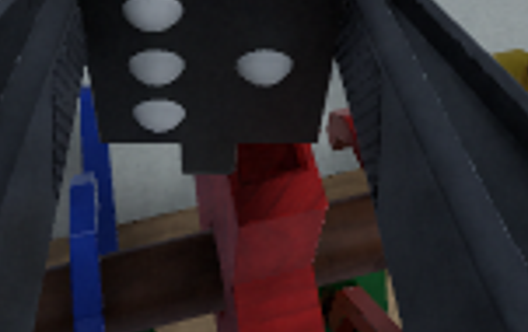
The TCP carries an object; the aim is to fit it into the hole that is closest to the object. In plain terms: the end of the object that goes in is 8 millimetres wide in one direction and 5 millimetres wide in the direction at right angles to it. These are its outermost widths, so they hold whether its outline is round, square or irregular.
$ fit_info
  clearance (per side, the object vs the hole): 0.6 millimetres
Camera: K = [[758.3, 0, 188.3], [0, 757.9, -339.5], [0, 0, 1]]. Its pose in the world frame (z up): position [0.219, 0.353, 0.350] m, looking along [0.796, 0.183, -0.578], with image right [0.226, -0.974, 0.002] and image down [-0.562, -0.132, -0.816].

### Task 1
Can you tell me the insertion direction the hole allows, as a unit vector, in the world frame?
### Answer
[0.00, 0.00, -1.00]

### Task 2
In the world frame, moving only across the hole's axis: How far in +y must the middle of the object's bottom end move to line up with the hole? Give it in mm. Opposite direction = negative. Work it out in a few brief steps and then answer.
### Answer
Move right ≈ 9.0 mm, along [0.08, -1.00, 0.00]
Move away from the camera ≈ 4.6 mm, along [1.00, 0.08, 0.00]
y: 9.0 × -1.0 + 4.6 × 0.08 = -8.6 mm
Answer: -8.6

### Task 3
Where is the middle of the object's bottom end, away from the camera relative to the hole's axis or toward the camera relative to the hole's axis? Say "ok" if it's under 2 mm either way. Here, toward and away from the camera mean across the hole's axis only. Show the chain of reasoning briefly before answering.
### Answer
Bottom at [207, 163], hole at [267, 150]
Gap along the axis ≈ 3.1 mm
Pushed straight in, it lands at [207, 172]
Its miss has a component of 32.4 px toward the camera
Scale that way ≈ 7.11 px/mm
Offset = 32.4 / 7.11 = 4.6 mm
Answer: toward

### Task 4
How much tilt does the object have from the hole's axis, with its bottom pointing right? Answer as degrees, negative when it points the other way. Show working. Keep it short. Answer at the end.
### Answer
Bottom at [207, 163]
30 mm back along its center line: [209, 61]
If it were straight, that would be at [211, 63]
The difference has a component of 2.5 px left
At about 7.78 px/mm, that's 2.5 / 7.78 = 0.3 mm
Its back end leans asin(0.3 / 30) = 1° that way, so its bottom points right
Answer: +1

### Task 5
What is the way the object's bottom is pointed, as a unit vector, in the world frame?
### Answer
[0.00, -0.01, -1.00]
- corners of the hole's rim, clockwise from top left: [231, 132], [291, 120], [305, 168], [242, 182]
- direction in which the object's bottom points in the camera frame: [0.01, 0.82, 0.57]
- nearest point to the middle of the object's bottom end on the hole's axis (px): [268, 141]
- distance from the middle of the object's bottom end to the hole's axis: 10.1 mm
